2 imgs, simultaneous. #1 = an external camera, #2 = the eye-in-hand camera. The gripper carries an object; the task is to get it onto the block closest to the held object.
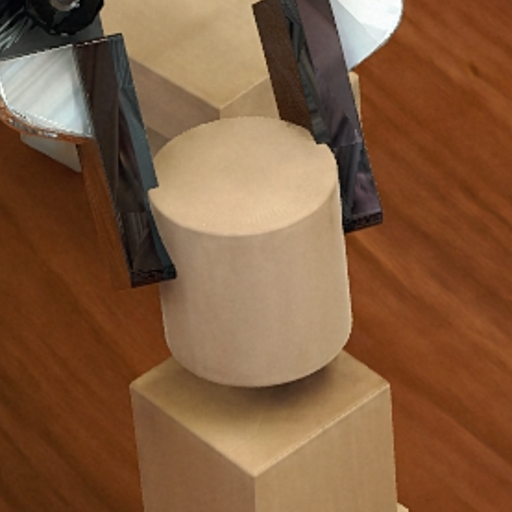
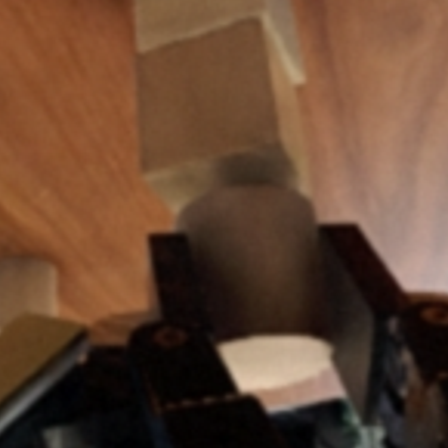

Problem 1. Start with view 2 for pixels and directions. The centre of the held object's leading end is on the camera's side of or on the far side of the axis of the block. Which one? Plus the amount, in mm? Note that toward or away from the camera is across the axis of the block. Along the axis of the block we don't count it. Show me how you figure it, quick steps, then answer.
View 2: leading end at [244, 221], block at [231, 191]
View 1: leading end at [258, 328], block at [259, 381]
Let g be the gap along the axis, d the offset away from view 2's camera, and s the offset to the right in view 2
s ≈ 1.8 mm
In view 2 it looks 6.2 mm out along the axis: 0.89 g + 0.46 d = 6.2
In view 1 it looks 8.2 mm out along the axis: 0.73 g - 0.62 d + 0.28 s = 8.2
Solving: g = 8.3 mm, d = -2.6 mm
Final answer: camera's side, 2.6 mm

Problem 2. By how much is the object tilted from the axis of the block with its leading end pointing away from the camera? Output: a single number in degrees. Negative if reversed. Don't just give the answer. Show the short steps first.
If it were straight, the object would be seen about 64° from end-on
It's seen about 61° from end-on
Its tail end leans 64 - 61 = 3° towards the camera, so its leading end points away from the camera
Final answer: 3
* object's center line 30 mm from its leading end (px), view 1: [242, 172]
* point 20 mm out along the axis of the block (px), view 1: [251, 284]
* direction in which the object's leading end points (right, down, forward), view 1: [0.07, 0.77, 0.64]
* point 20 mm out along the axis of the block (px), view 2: [242, 282]
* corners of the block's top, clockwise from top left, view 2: [138, 176], [280, 140], [316, 203], [189, 233]
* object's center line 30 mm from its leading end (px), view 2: [261, 364]
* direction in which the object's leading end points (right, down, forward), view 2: [-0.05, -0.80, 0.60]
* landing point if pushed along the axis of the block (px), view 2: [239, 184]
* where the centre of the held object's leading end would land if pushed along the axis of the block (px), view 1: [262, 367]

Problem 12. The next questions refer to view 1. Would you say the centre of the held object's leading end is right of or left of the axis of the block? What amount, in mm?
right, 0.6 mm
